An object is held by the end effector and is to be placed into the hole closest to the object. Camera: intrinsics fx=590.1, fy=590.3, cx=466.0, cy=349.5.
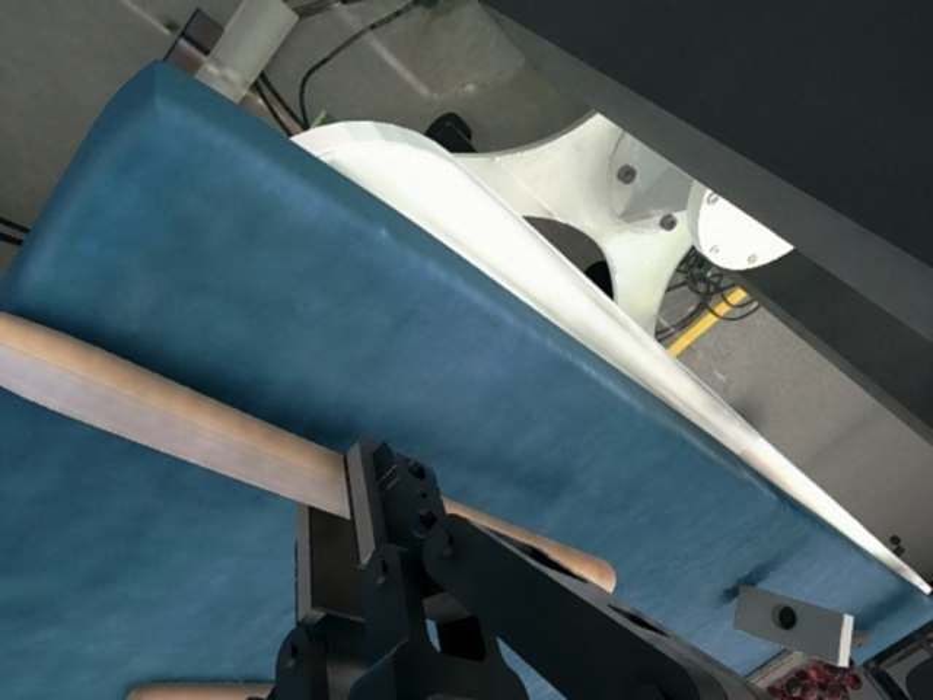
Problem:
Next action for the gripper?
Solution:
Tilt the object's tail end 5 deg right and 6 deg down in the image, pivoting on its leading end. Move the object 2.5 mm right and 4.4 mm up in the image. Then slide it straight in.

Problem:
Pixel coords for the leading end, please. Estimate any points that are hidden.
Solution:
(603, 581)

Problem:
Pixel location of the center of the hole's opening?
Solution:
(783, 616)

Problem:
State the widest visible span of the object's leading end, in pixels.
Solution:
34 px

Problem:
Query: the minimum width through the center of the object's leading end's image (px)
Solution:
27 px

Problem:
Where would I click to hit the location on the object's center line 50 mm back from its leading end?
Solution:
(518, 548)

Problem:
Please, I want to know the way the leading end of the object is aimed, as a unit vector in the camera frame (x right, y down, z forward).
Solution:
[0.70, 0.44, 0.56]

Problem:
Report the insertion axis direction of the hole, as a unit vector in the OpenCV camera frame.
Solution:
[0.64, 0.38, 0.67]

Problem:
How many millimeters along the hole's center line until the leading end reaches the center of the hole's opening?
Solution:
Unclear from nearly end-on: roughly 223 to 271 mm. A look from the side would settle it.

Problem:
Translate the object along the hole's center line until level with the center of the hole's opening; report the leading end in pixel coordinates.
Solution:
(781, 624)

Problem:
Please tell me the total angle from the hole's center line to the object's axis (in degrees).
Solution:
8 deg
